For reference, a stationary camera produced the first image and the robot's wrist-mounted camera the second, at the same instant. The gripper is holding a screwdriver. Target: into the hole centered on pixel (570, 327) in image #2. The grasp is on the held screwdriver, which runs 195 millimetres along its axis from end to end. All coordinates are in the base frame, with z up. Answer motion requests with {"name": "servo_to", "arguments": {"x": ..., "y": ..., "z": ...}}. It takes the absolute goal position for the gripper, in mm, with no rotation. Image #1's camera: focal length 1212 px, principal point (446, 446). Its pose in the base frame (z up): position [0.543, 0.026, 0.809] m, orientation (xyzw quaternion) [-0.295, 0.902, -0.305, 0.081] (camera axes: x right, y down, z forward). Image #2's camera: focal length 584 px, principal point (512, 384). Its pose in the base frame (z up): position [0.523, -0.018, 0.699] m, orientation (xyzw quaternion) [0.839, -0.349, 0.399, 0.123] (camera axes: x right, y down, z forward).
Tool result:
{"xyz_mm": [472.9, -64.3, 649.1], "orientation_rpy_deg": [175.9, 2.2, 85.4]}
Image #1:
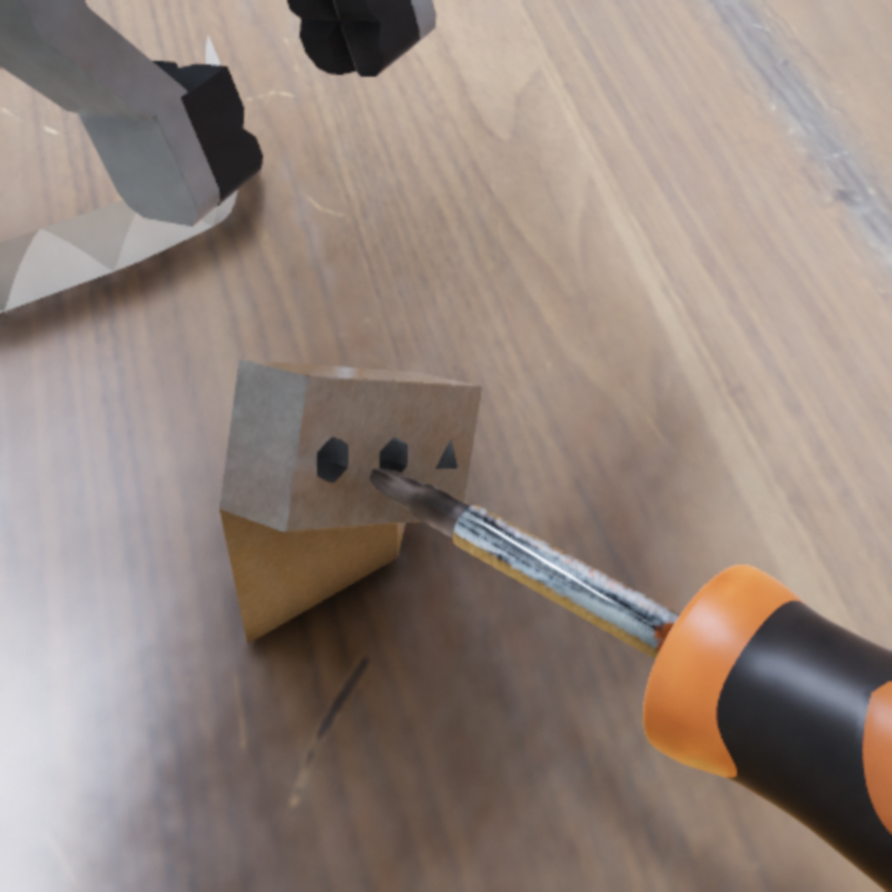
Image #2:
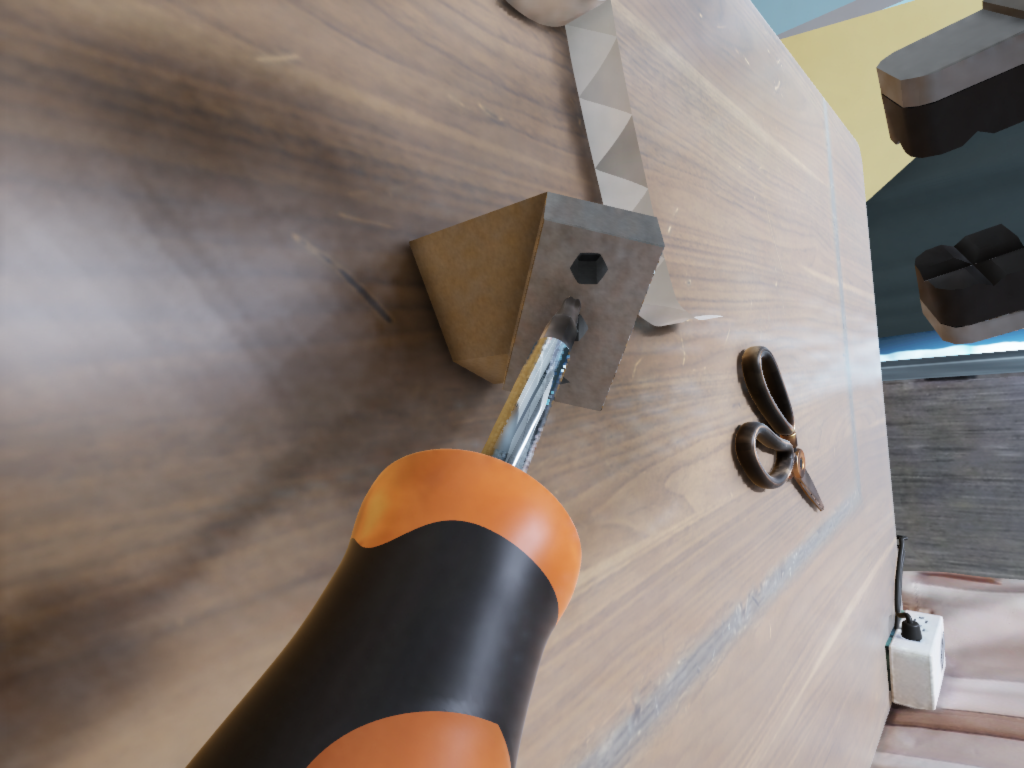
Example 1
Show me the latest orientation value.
[175.9, 2.2, 85.4]
